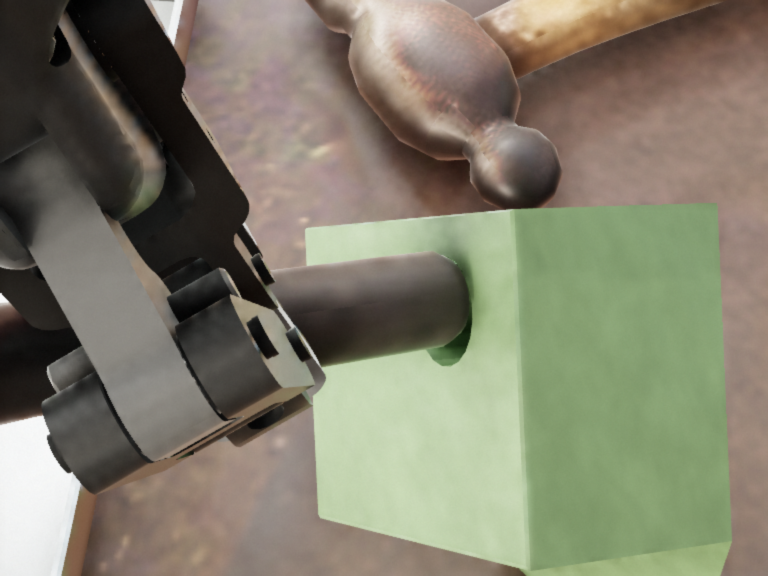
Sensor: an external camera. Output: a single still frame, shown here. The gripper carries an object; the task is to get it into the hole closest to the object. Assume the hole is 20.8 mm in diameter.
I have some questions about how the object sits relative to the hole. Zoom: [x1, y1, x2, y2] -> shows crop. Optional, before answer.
[240, 150, 550, 460]
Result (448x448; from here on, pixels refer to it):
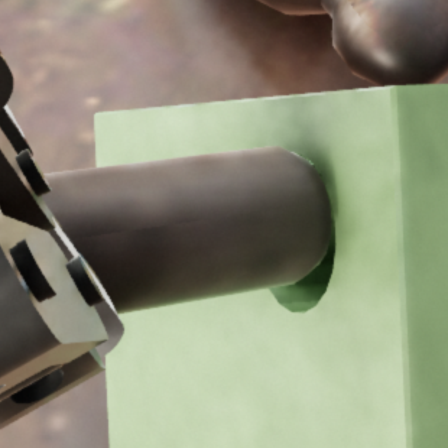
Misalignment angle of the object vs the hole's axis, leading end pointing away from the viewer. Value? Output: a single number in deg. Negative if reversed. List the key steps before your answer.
Leading end at (299,212)
30 mm back along its center line: (94,242)
If it were straight, that would be at (88,224)
The difference has a component of 3.9 px toward the viewer
At about 3.48 px/mm, that's 3.9 / 3.48 = 1.1 mm
Its rear end leans asin(1.1 / 30) = 2° that way, so its leading end points away from the viewer
Final answer: 2
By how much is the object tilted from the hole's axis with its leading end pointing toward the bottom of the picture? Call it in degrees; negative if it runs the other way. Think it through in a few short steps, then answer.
Leading end at (299,212)
30 mm back along its center line: (94,242)
If it were straight, that would be at (88,224)
The difference has a component of 18.3 px toward the bottom of the picture
At about 8.14 px/mm, that's 18.3 / 8.14 = 2.2 mm
Its rear end leans asin(2.2 / 30) = 4° that way, so its leading end points toward the top of the picture
Final answer: -4
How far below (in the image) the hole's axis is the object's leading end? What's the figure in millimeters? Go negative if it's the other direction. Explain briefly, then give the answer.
Leading end at (299,212), hole at (294,232)
Gap along the axis ≈ 0.9 mm
Pushed straight in, it lands at (305,211)
Its miss has a component of 20.1 px toward the top of the picture
Scale that way ≈ 7.72 px/mm
Offset = 20.1 / 7.72 = 2.6 mm
Final answer: -2.6
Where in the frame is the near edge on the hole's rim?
(335,230)
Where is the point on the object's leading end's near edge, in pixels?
(334,209)
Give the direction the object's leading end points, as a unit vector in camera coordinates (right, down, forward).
[0.86, -0.12, 0.50]
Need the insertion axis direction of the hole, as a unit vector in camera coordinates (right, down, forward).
[0.88, -0.05, 0.47]
